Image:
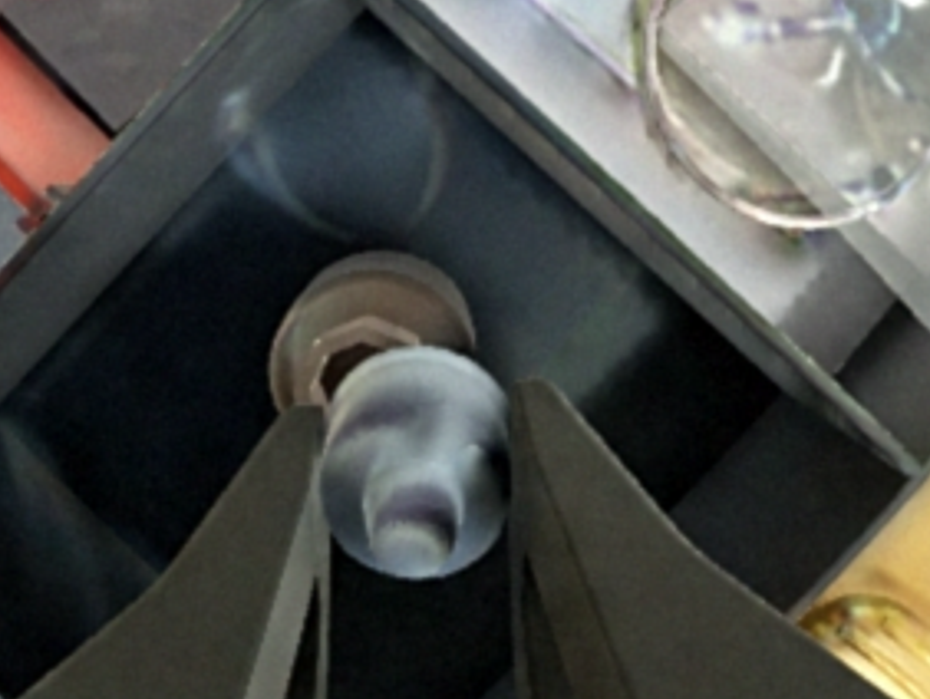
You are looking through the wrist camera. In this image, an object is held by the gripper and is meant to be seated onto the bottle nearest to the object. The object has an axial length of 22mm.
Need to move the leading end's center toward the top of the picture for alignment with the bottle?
Yes
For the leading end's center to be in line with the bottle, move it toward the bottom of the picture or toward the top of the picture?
Up
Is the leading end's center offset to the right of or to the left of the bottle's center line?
Right
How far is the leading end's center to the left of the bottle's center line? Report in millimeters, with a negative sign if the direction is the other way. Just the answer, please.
-5.6
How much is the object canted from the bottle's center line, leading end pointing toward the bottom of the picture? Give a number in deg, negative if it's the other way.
-10
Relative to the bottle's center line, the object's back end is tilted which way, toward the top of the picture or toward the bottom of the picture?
Down
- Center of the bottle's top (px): (362, 394)
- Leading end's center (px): (421, 435)
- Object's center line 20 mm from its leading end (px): (415, 534)
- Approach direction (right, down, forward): [0.07, 0.08, 0.99]
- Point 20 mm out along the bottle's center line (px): (343, 439)
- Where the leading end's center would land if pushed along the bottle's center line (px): (422, 422)
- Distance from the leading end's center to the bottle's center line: 6.2 mm
